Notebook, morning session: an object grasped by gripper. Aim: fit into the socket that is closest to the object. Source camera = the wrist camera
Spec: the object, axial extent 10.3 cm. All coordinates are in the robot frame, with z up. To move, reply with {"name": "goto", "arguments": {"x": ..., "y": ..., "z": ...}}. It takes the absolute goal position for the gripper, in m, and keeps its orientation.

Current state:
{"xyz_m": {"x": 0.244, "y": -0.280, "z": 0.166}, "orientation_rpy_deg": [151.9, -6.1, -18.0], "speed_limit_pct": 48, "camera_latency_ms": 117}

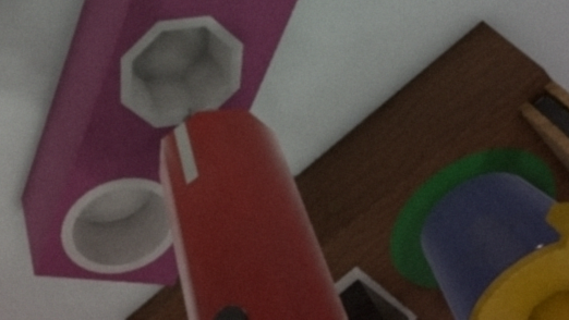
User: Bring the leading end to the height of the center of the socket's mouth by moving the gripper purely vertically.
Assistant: {"name": "goto", "arguments": {"x": 0.244, "y": -0.280, "z": 0.142}}
